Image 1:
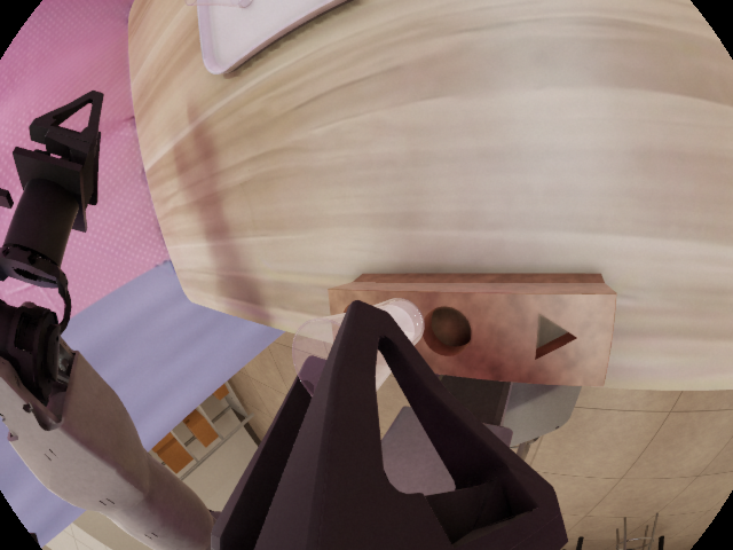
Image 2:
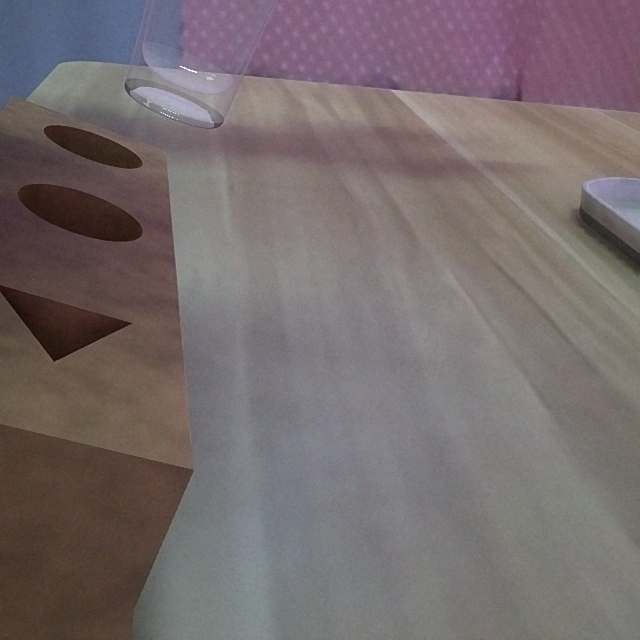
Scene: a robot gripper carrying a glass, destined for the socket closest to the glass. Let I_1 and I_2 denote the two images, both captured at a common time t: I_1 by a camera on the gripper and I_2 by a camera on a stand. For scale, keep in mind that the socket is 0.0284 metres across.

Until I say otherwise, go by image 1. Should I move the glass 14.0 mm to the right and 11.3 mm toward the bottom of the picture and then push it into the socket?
Yes. It's already straight, so go ahead.
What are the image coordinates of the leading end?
(401, 322)
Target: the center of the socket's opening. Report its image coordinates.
(445, 331)
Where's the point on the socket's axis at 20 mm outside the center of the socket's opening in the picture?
(433, 344)
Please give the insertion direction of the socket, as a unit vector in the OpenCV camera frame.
[0.54, -0.14, 0.83]
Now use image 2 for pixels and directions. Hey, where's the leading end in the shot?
(172, 108)
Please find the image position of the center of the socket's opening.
(82, 211)
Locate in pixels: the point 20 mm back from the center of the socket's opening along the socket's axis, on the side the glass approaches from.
(109, 129)
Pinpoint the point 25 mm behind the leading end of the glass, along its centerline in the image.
(209, 4)
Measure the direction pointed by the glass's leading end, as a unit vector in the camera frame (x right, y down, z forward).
[-0.39, 0.84, 0.37]
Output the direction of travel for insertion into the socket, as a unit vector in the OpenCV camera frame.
[-0.39, 0.85, 0.35]
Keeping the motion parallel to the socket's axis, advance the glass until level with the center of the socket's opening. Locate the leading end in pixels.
(136, 211)
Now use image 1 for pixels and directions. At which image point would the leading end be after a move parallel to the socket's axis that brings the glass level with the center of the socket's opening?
(423, 308)
